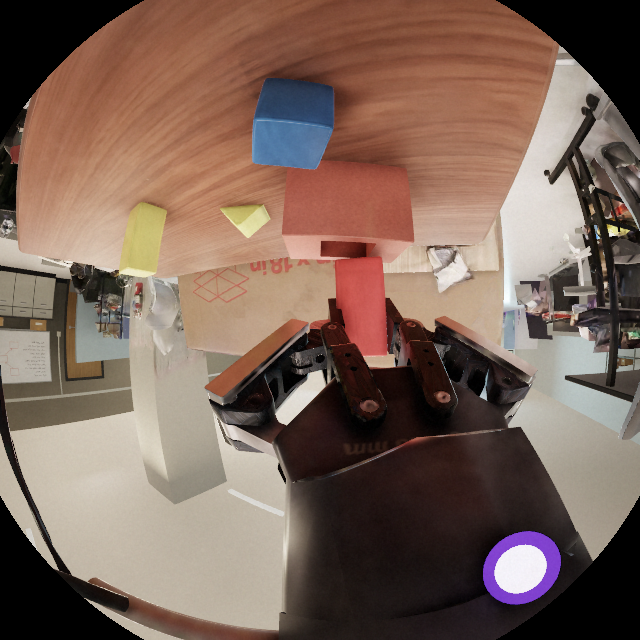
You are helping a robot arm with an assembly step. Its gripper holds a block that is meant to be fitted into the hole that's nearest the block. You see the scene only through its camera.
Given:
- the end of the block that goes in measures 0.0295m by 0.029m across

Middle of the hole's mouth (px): x=346, y=250
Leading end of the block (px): x=359, y=263
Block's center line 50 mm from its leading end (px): x=363, y=339
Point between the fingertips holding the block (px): x=357, y=310
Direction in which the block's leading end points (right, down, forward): [-0.03, -1.00, 0.05]
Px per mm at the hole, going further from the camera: 0.5
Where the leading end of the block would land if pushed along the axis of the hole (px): x=359, y=254
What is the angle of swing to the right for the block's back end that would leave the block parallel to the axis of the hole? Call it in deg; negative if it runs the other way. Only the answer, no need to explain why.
-3.4
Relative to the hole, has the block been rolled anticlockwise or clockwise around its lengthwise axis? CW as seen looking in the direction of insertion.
Anticlockwise
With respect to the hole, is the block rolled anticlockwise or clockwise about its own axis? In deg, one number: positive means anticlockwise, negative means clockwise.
13.0
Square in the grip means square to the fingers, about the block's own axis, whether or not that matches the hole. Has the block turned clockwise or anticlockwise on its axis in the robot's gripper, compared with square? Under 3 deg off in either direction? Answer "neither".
Anticlockwise
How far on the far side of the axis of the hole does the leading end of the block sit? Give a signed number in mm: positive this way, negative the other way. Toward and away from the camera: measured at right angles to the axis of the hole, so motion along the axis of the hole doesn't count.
8.9
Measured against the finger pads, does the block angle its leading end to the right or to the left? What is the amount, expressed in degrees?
Left, 0.9 deg
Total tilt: 3.4 deg
